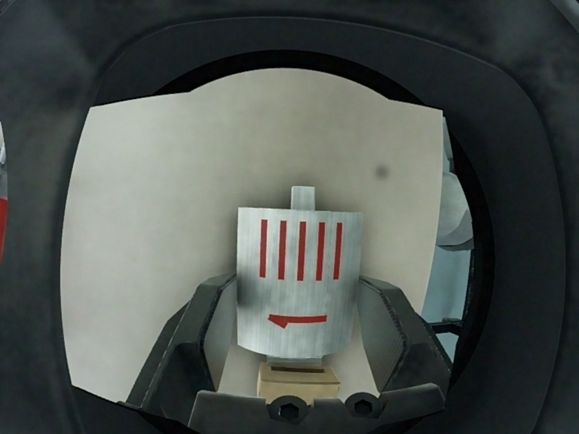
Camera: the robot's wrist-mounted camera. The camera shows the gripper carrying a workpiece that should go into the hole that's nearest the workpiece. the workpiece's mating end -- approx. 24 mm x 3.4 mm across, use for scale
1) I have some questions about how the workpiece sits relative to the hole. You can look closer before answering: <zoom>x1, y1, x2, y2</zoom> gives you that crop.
<zoom>170, 194, 410, 434</zoom>
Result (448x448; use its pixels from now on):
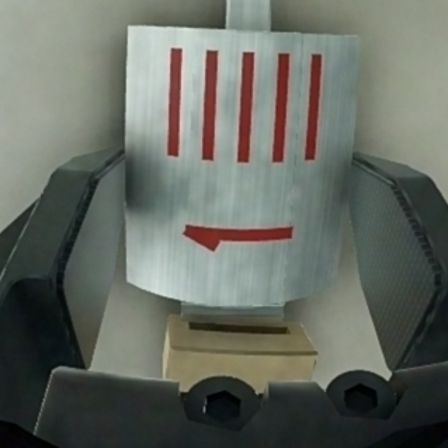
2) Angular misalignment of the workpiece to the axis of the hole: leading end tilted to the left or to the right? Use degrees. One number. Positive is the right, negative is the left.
+5
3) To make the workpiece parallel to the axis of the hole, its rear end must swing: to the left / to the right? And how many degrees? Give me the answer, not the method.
5 deg right
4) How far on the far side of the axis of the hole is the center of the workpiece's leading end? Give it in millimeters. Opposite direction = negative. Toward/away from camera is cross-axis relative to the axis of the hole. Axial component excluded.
+0.2
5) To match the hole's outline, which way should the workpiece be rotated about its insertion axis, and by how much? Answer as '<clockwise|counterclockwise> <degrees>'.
counterclockwise 4
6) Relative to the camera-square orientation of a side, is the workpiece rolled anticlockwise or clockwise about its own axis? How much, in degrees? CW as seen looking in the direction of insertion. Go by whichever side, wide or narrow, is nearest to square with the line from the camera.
5 deg anticlockwise
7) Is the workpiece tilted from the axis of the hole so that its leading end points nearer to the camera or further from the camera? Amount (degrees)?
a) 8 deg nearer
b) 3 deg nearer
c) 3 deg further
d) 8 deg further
d
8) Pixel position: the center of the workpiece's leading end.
(231, 319)
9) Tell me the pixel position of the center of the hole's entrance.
(240, 329)
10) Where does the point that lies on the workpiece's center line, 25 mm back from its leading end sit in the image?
(237, 228)
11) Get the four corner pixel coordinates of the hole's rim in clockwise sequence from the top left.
(189, 321), (286, 327), (290, 334), (190, 329)
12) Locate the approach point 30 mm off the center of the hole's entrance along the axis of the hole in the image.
(260, 215)
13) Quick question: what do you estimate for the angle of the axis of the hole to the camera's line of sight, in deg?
61
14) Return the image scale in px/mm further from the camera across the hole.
1.9
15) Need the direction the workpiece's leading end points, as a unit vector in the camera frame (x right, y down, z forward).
[-0.04, 1.00, 0.03]
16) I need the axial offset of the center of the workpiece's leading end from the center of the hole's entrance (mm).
2.2
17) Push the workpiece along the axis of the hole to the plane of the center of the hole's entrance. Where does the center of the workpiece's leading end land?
(230, 327)
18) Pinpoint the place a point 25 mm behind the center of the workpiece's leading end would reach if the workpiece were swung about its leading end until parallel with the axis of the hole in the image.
(248, 224)
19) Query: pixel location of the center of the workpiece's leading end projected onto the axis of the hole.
(241, 321)
